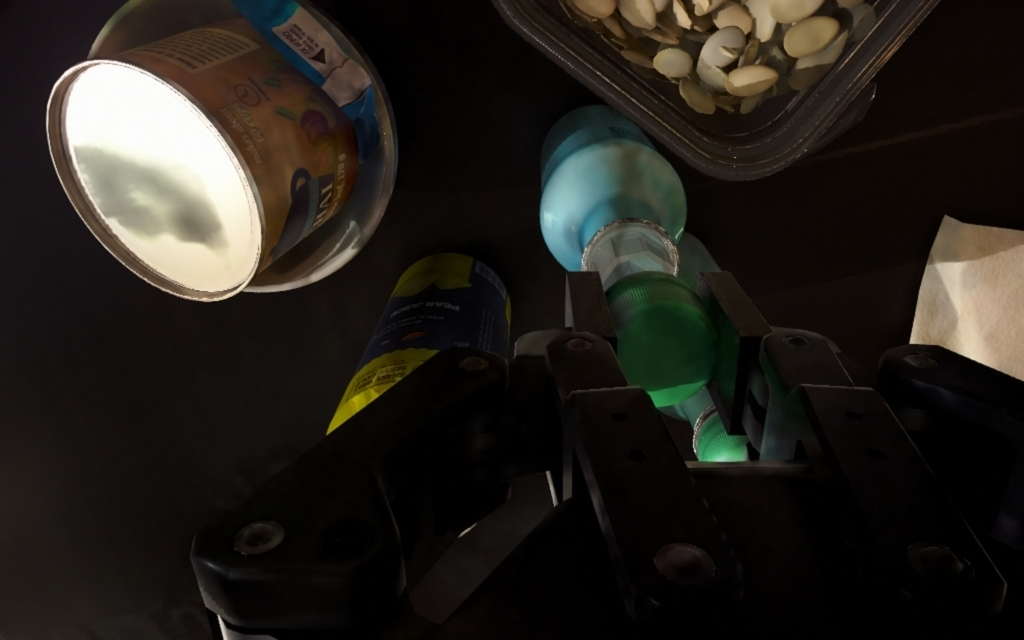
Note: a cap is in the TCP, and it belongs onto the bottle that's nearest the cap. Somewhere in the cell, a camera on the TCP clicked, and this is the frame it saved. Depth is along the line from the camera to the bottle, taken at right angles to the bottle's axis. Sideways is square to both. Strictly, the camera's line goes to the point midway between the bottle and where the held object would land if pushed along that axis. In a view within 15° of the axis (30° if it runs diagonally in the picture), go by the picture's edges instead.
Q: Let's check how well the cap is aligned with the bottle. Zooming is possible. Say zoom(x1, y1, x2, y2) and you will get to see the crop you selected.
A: zoom(540, 170, 740, 370)
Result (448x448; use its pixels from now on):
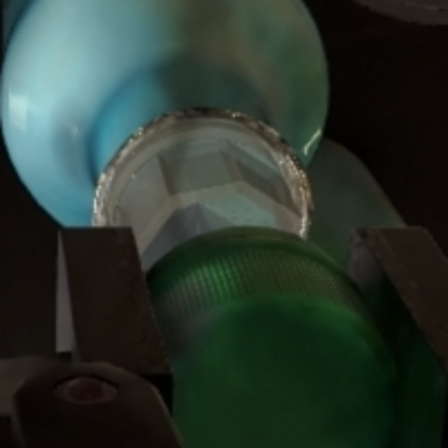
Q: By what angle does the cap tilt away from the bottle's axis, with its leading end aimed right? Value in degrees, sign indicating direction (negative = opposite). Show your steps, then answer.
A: Leading end at (239, 336)
10 mm back along its center line: (255, 379)
If it were straight, that would be at (253, 378)
The difference has a component of 1.1 px right
At about 10.37 px/mm, that's 1.1 / 10.37 = 0.1 mm
Its tail end leans asin(0.1 / 10) = 1° that way, so its leading end points left
So: -1
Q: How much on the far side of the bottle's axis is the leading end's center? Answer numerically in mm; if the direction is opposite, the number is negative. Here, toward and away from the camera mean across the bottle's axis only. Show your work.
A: Leading end at (239, 336), bottle at (221, 270)
Gap along the axis ≈ 12.9 mm
Pushed straight on, it lands at (222, 289)
Its miss has a component of 18.5 px away from the camera
Scale that way ≈ 8.29 px/mm
Offset = 18.5 / 8.29 = 2.2 mm
So: 2.2
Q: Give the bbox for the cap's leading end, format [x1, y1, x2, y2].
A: [118, 224, 359, 442]
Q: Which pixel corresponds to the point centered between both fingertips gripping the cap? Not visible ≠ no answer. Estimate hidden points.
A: (232, 316)
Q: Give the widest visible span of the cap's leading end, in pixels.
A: 243 px
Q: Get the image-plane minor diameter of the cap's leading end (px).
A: 213 px
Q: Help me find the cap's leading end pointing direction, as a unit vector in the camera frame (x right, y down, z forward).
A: [0.01, -0.41, 0.91]
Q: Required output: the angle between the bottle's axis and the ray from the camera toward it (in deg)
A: 23°
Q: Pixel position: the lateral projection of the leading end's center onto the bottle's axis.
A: (237, 316)
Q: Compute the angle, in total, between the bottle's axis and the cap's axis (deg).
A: 1°
